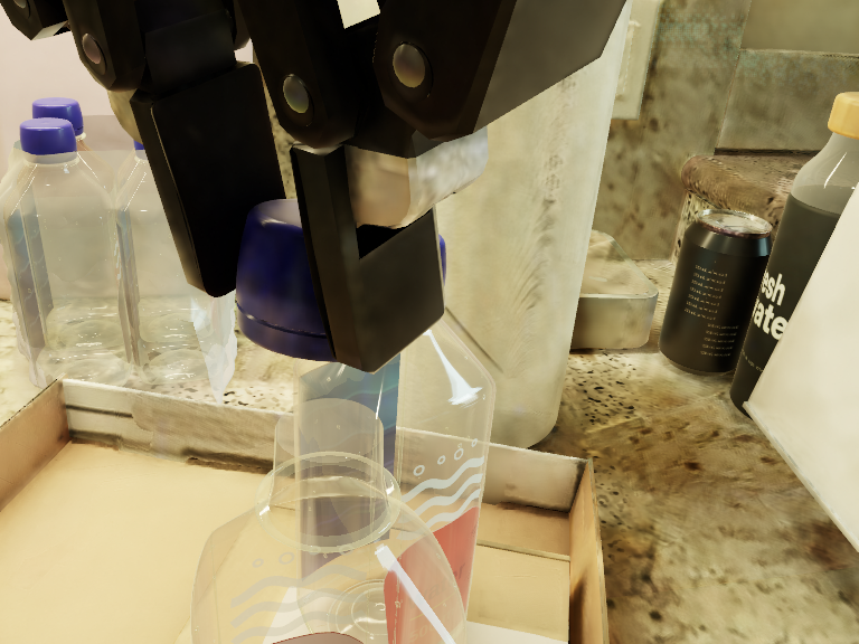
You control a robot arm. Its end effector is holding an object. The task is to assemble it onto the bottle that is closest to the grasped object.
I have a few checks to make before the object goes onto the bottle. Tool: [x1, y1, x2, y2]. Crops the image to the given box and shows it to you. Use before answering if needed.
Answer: [130, 180, 510, 560]
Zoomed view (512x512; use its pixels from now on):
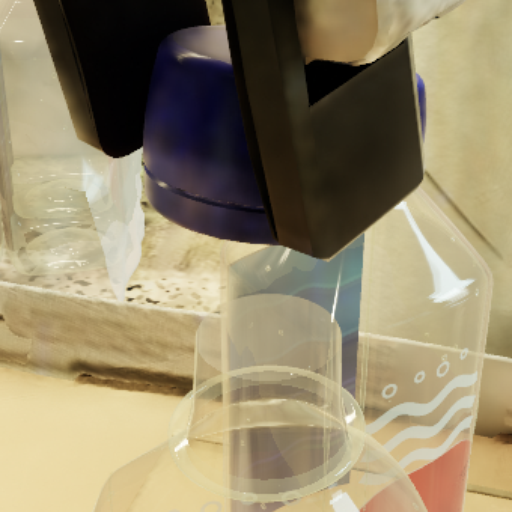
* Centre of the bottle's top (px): (269, 334)
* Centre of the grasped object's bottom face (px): (256, 203)
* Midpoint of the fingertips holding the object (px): (240, 170)
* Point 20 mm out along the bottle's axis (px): (271, 222)
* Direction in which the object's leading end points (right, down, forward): [-0.15, 0.93, 0.32]
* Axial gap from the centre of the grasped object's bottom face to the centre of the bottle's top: 27 mm
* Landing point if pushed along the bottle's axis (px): (255, 363)
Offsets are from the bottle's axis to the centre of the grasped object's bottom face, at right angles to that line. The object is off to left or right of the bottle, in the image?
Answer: Left
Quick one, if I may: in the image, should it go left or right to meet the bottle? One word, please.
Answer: right
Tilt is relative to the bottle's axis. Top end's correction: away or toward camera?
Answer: toward
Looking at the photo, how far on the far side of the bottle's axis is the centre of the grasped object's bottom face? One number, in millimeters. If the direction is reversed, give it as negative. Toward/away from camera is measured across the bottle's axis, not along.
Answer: -7
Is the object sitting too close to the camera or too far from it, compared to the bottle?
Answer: Too close
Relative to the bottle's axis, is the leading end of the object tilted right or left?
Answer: Left
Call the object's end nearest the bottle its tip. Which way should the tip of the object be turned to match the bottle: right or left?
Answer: Right
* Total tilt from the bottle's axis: 9°
